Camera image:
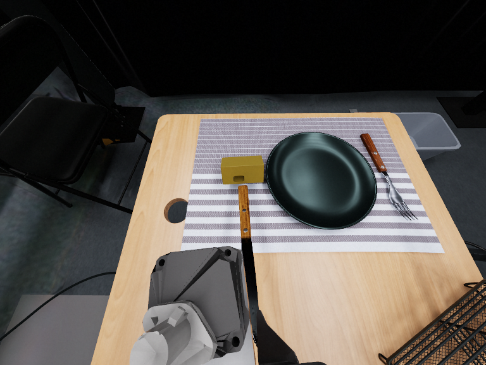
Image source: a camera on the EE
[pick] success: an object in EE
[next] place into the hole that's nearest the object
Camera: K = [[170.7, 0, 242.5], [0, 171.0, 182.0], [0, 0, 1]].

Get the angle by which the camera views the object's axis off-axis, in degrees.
43°
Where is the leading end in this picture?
[242, 186]
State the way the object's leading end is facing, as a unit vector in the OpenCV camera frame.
[-0.05, -0.66, 0.75]
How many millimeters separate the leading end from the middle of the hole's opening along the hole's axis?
Can't tell exactly at this size: roughly 0 to 17 mm. A closer look would help.
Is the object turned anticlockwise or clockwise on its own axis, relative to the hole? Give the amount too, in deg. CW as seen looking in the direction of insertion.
Unclear from this view: probably between 22° clockwise and 7° anticlockwise. I'd look again from closer, or from another side.
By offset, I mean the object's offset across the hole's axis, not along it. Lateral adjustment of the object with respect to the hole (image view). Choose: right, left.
Left
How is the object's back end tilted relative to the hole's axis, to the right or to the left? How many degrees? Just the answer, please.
right, 1°
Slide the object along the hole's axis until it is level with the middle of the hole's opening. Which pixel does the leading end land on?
[242, 182]
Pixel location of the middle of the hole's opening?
[238, 178]
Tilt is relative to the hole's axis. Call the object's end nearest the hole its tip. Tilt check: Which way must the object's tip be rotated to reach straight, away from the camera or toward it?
The tip must be rotated 7° away from the camera.
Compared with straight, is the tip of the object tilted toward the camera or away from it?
The tip is tilted 7° toward the camera.
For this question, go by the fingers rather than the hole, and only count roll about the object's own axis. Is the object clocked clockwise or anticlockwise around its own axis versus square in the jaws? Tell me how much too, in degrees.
Can't tell exactly from this view: somewhere between 9° clockwise and 20° anticlockwise. A closer look or another angle would help.
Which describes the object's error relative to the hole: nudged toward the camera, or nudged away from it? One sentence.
It's nudged away from the camera.
